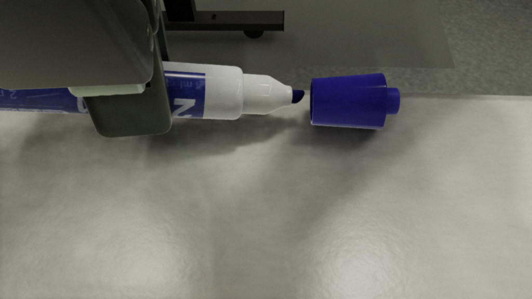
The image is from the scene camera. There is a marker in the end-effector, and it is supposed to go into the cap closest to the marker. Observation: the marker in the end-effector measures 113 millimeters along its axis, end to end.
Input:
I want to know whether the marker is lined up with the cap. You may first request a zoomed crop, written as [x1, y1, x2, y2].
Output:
[210, 10, 340, 140]
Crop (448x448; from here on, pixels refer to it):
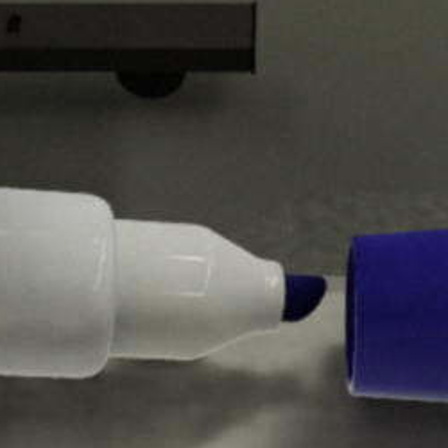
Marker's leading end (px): (323, 290)
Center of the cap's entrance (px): (350, 316)
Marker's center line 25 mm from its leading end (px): (70, 276)
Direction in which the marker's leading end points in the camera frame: [0.98, 0.02, 0.22]
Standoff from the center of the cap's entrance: 2.5 mm
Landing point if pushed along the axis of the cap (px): (349, 290)

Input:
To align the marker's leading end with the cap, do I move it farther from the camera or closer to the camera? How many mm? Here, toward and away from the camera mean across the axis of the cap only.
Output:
Can't tell exactly from this view: probably between 4.0 mm closer and 7.0 mm farther. I'd look again from closer, or from another side.

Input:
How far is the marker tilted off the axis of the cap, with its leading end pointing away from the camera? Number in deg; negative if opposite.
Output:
15

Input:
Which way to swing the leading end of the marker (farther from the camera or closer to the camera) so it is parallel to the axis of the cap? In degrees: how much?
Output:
Closer, 15 deg

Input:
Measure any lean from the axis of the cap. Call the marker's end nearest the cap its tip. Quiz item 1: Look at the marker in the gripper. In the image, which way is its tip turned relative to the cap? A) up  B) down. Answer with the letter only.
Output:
B

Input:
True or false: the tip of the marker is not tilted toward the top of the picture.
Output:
True
